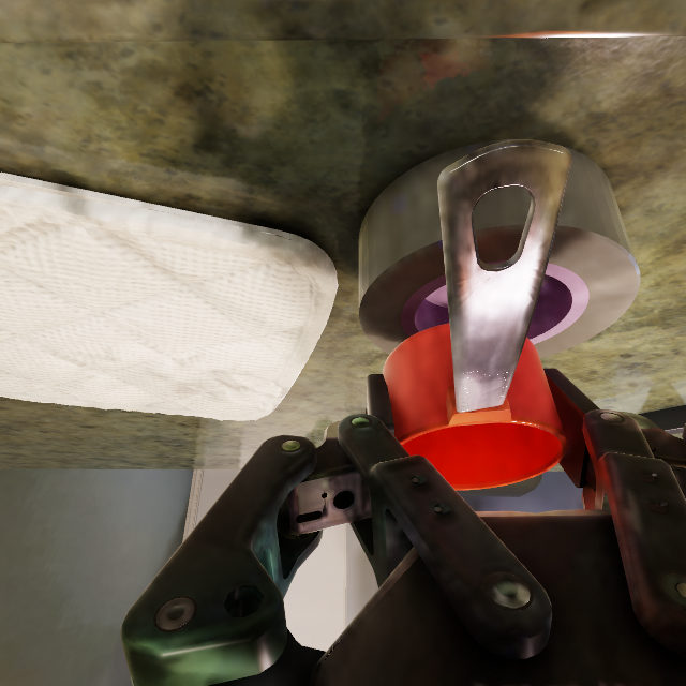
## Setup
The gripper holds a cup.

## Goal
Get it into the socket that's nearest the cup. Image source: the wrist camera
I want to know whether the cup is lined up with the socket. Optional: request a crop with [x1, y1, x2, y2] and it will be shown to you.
[270, 140, 630, 500]
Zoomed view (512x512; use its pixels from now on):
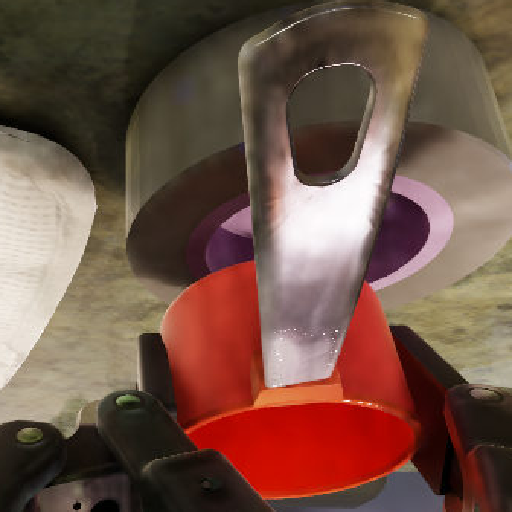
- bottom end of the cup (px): [265, 315]
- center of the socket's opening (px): [313, 249]
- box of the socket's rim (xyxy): [205, 185, 429, 297]
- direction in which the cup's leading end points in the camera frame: [0.00, -0.81, 0.59]
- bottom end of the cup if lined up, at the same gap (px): [322, 310]
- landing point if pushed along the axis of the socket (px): [259, 255]
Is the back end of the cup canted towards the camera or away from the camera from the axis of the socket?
towards
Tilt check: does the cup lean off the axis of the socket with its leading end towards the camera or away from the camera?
away
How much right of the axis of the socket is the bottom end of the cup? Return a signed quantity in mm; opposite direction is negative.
-13
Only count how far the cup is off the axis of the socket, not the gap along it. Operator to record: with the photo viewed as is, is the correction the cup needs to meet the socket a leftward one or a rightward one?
Rightward
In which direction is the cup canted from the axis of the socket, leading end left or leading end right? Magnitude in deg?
3° left
